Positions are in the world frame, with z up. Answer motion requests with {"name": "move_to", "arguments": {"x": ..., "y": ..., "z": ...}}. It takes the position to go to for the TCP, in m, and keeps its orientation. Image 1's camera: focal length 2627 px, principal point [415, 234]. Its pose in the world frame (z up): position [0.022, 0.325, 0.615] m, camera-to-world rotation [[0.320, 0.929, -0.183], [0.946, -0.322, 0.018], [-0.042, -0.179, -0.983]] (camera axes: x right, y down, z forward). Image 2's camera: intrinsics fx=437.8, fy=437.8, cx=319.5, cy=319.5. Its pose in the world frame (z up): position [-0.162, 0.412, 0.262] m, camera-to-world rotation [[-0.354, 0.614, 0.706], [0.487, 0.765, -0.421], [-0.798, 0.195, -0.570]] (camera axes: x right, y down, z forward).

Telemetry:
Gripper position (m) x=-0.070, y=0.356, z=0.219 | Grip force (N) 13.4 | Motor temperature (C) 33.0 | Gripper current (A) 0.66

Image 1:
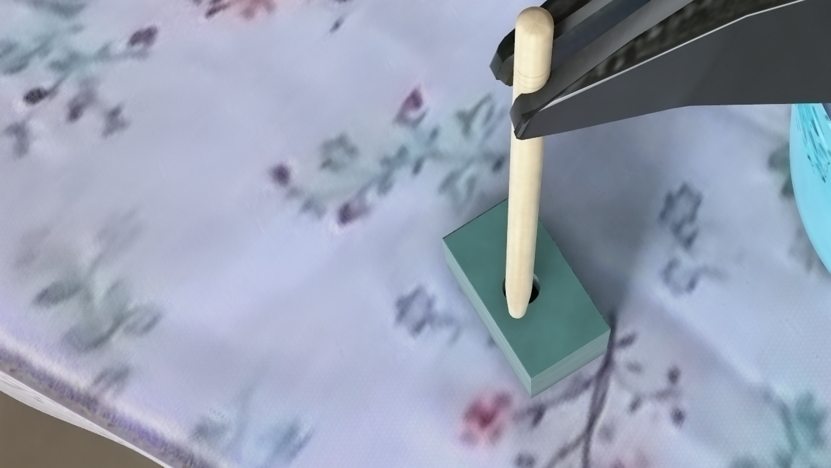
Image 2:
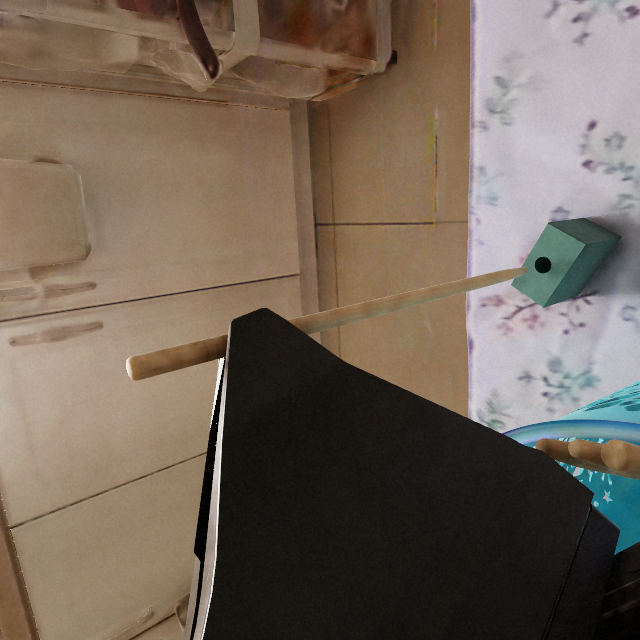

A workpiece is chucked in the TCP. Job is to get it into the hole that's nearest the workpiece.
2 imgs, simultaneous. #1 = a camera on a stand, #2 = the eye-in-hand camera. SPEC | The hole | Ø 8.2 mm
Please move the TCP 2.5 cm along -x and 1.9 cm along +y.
{"name": "move_to", "arguments": {"x": -0.095, "y": 0.375, "z": 0.219}}

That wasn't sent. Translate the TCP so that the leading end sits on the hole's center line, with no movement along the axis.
{"name": "move_to", "arguments": {"x": -0.076, "y": 0.359, "z": 0.219}}
